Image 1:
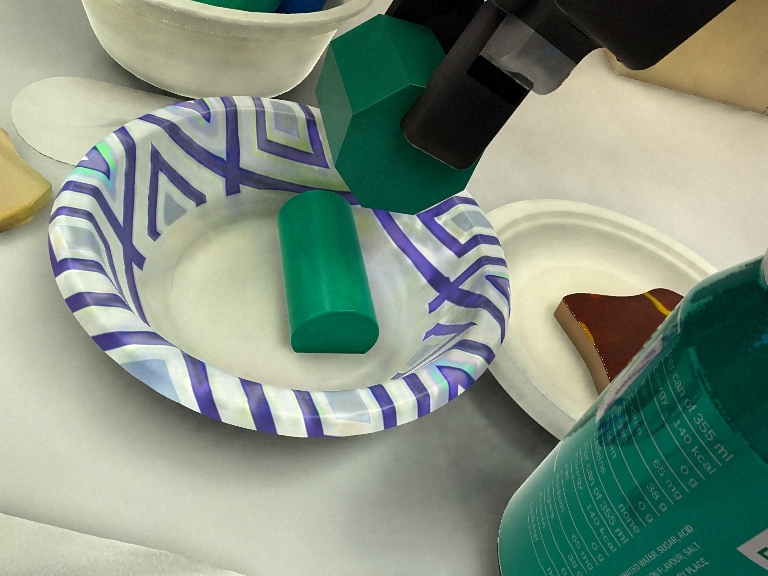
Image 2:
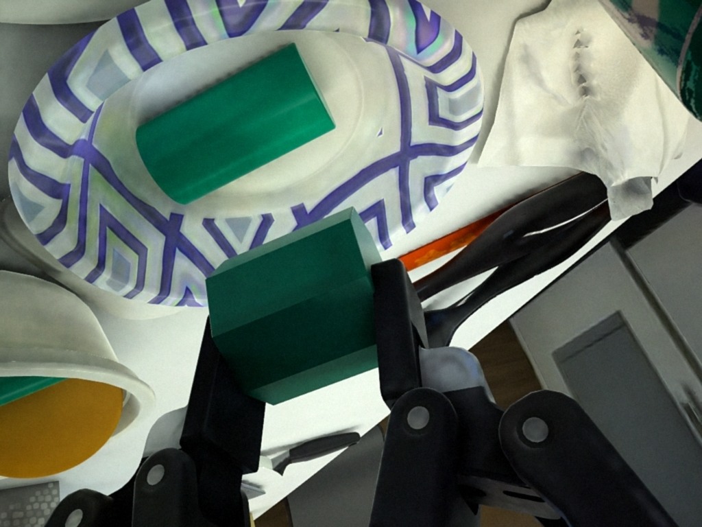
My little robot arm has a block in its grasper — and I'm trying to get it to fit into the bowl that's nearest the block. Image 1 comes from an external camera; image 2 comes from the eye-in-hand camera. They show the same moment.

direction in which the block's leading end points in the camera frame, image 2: [-0.25, -0.83, 0.50]
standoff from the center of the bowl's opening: 30.9 mm
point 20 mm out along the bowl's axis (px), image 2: x=293, y=244

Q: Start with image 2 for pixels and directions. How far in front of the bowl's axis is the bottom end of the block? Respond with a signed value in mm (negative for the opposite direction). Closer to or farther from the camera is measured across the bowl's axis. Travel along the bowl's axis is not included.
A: 16.1
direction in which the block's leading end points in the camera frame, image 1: [-0.33, 0.70, 0.63]

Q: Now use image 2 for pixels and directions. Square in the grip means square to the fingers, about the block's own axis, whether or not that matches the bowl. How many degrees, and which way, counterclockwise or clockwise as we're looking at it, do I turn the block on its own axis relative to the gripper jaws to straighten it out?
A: 2 degrees counterclockwise

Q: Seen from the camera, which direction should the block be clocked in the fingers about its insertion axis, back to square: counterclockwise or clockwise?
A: counterclockwise
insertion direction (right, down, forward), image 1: [-0.27, 0.68, 0.68]
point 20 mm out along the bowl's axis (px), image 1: x=316, y=182

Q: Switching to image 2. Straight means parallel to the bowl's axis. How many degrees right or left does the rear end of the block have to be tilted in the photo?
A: 3° right.

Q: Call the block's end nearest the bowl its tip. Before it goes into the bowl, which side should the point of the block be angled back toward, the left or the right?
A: It should be angled back toward the left.
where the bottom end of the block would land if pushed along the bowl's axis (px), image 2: x=273, y=165
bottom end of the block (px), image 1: x=374, y=170
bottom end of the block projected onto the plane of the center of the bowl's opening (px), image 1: x=350, y=243
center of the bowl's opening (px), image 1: x=304, y=229
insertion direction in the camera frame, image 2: [-0.30, -0.84, 0.44]
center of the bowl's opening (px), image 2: x=278, y=195
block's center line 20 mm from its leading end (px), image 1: x=397, y=113
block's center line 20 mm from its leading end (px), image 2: x=313, y=308
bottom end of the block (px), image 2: x=298, y=247
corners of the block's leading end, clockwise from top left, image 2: x=220, y=259, x=351, y=202, x=372, y=236, x=253, y=285
